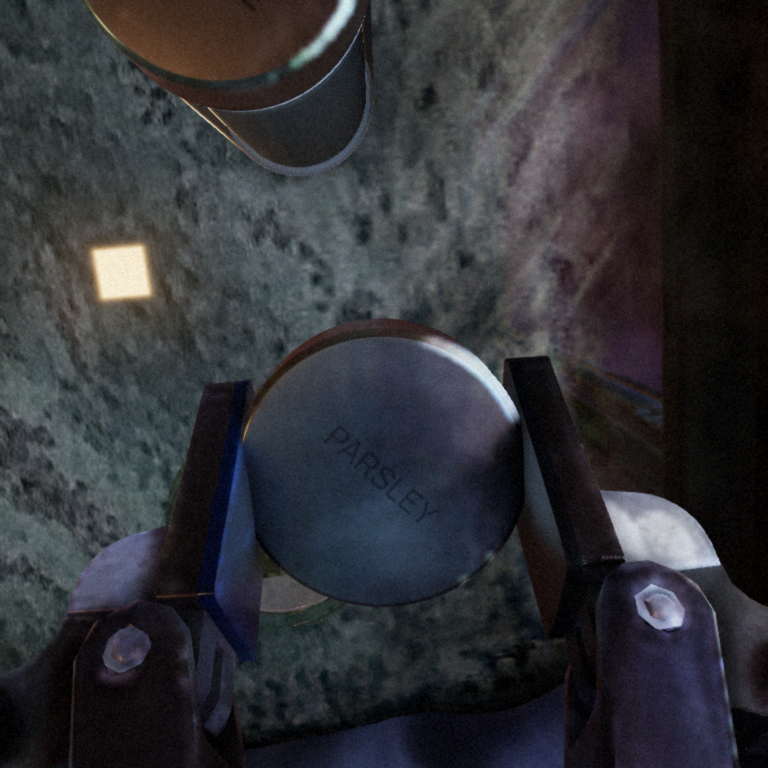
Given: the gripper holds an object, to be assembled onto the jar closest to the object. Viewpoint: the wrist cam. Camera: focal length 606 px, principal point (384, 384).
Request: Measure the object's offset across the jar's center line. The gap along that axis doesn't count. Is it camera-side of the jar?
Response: Yes.
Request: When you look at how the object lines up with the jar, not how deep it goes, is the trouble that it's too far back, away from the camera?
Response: No
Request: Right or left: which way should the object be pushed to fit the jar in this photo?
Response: It should be pushed to the left.
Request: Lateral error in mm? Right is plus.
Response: 15.4 mm
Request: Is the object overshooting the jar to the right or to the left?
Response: right
